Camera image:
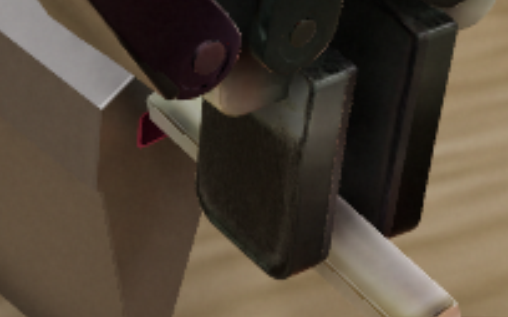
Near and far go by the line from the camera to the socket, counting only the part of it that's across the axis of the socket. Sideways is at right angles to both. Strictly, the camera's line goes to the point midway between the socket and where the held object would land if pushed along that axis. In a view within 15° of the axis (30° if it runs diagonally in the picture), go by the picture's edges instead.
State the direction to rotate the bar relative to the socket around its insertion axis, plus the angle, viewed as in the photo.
clockwise, 16°
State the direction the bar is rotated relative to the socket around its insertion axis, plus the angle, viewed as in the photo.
counterclockwise, 16°
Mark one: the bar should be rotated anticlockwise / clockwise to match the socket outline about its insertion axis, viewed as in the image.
clockwise
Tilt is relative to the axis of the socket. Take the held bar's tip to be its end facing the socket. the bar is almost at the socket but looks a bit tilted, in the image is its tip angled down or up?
its tip is angled up.
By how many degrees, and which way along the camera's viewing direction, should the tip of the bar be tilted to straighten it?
2° toward the camera
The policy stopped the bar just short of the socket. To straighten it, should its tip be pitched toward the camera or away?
Its tip should be pitched toward the camera.
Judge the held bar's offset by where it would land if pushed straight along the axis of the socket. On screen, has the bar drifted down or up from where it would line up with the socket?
Up
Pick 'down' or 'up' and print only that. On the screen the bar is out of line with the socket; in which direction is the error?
up
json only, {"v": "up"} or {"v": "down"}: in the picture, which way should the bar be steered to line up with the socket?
{"v": "down"}
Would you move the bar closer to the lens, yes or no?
No
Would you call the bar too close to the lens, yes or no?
Yes
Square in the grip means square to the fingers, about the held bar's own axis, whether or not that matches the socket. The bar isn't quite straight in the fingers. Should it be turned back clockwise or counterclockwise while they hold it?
It should be turned back clockwise, 16 degrees.
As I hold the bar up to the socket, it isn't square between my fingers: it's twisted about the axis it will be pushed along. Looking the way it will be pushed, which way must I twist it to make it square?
Clockwise
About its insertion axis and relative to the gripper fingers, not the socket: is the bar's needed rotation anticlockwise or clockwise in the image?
clockwise
